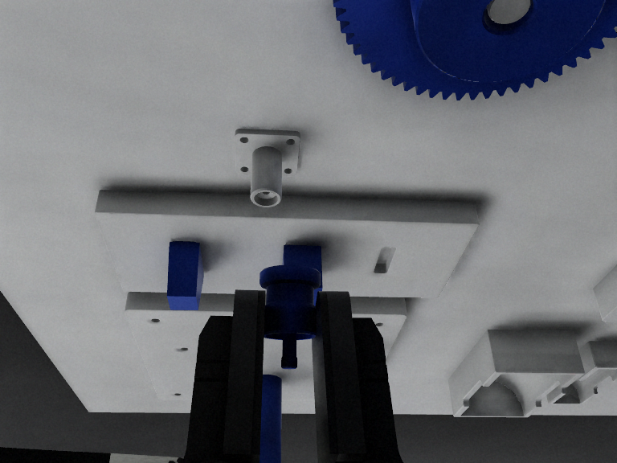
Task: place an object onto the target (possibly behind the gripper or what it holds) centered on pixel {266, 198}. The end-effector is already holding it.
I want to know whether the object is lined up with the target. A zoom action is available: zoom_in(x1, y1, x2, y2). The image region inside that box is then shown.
zoom_in(150, 140, 420, 410)
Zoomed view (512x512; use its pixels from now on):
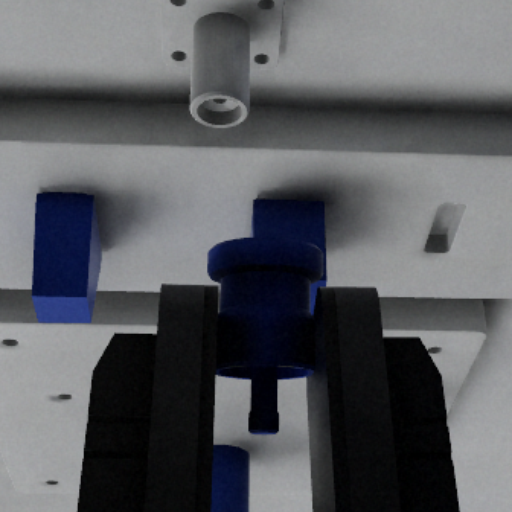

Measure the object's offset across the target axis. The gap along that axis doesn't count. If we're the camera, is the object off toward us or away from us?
toward us

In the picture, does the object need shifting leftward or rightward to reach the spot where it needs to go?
It needs shifting leftward.

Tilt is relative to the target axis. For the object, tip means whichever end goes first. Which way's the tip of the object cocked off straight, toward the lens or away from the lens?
Toward

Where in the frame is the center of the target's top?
[219, 111]

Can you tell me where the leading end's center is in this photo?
[265, 250]

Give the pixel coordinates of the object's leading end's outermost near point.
[267, 236]

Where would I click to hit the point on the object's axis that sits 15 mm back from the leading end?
[264, 370]

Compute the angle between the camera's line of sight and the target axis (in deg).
54

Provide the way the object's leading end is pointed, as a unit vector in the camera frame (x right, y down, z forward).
[0.00, -0.95, 0.31]

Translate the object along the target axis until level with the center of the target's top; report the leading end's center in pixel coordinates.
[265, 98]

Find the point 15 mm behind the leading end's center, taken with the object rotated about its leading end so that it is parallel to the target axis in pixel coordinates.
[265, 361]

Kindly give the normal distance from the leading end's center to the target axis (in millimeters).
7.1
